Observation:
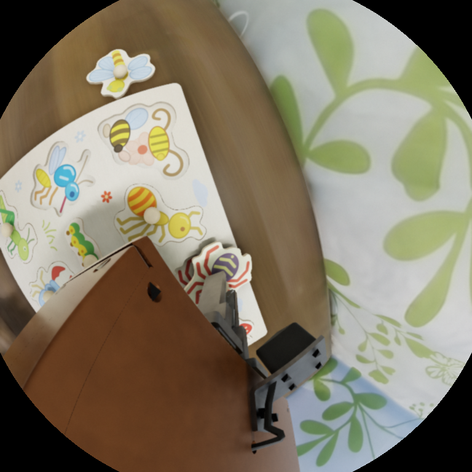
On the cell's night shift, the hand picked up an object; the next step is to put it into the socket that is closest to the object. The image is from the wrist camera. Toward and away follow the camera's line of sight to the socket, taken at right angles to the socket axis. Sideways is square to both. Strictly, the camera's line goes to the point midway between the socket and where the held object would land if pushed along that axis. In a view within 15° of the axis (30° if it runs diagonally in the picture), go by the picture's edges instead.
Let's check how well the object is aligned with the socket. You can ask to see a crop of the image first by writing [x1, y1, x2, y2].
[140, 190, 290, 340]
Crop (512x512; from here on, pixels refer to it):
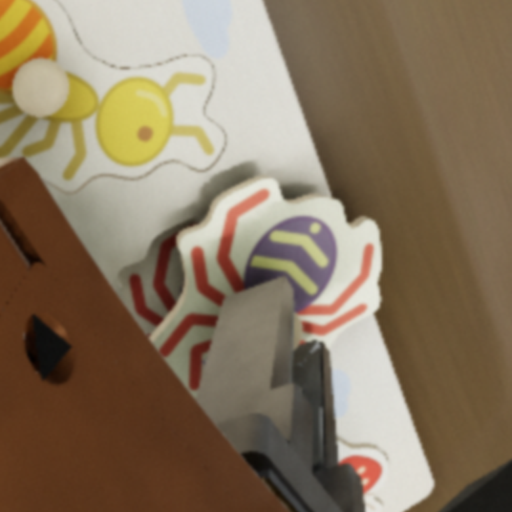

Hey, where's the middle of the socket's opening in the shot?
x=212, y=331

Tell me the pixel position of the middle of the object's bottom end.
x=270, y=298

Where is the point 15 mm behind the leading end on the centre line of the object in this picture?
x=293, y=324

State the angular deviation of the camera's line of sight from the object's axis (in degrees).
32.0 degrees

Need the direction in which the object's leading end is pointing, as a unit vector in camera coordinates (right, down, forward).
[-0.43, -0.20, 0.88]

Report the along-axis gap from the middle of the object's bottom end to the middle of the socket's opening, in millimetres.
10 mm

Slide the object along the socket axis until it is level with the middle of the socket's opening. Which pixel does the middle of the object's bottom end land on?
x=257, y=283

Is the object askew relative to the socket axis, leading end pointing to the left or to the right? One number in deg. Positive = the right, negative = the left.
-1.0

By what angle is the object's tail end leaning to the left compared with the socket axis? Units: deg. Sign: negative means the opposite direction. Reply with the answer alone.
-1.0

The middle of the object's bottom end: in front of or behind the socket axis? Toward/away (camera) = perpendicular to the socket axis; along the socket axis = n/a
In front

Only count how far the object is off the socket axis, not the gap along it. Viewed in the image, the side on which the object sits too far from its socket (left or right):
Right
